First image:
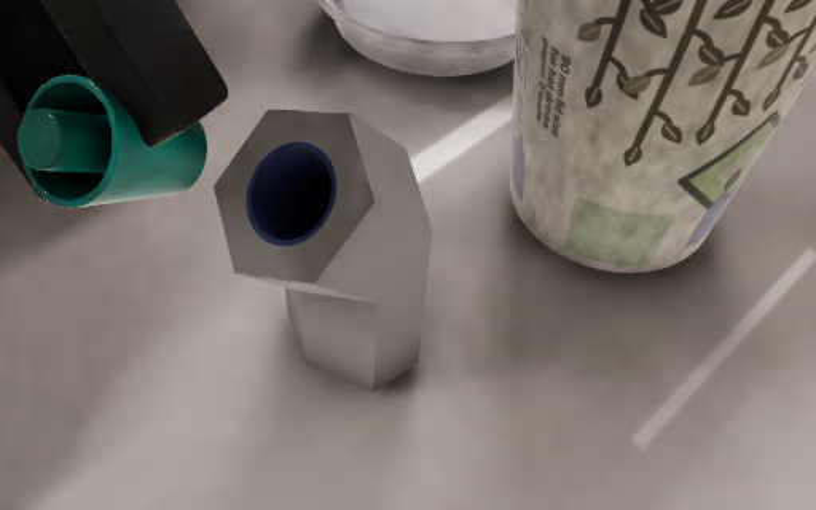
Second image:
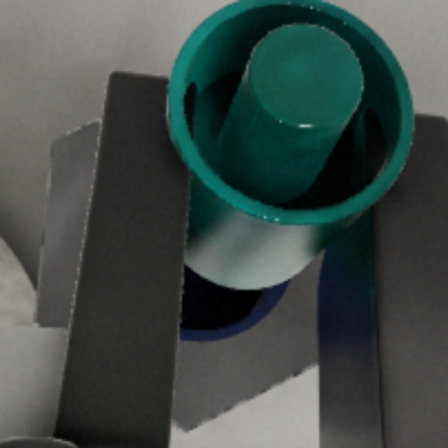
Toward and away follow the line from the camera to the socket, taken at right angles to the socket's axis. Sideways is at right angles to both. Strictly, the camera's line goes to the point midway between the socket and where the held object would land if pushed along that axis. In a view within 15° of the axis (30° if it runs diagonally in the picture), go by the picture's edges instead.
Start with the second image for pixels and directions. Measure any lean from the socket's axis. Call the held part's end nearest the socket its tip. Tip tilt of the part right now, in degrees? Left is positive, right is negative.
+5°
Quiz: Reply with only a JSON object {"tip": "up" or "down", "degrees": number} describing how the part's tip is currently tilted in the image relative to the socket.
{"tip": "down", "degrees": 13}
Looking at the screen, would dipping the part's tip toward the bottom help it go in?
No
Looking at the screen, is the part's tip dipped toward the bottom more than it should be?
Yes
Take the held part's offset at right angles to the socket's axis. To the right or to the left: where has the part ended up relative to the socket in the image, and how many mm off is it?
To the right, 2 mm
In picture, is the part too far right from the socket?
Yes
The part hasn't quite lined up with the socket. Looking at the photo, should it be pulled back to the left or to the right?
It should be pulled back to the left.
